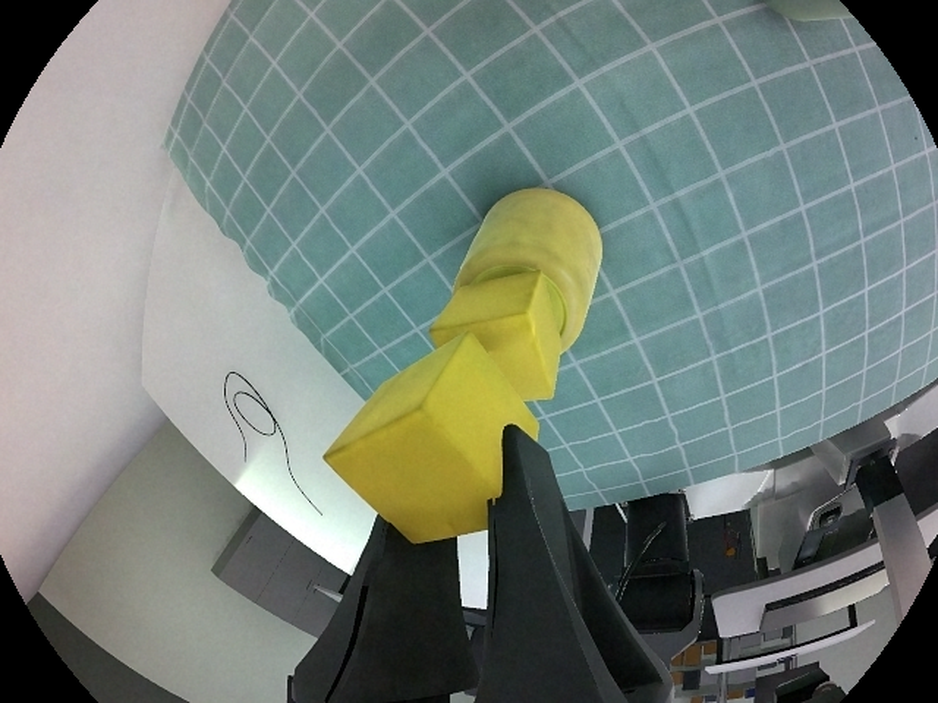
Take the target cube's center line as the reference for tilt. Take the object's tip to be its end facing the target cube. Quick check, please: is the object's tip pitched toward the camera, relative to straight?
No

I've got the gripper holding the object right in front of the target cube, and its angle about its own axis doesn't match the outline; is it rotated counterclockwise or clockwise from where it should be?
It's rotated 18° counterclockwise from where it should be.

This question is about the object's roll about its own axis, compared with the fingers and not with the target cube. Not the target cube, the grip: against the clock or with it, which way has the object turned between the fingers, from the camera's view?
against

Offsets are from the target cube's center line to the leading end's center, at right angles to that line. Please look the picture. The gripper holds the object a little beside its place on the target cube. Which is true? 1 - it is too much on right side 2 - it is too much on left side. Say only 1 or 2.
2

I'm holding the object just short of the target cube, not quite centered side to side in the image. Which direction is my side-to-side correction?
Rightward.
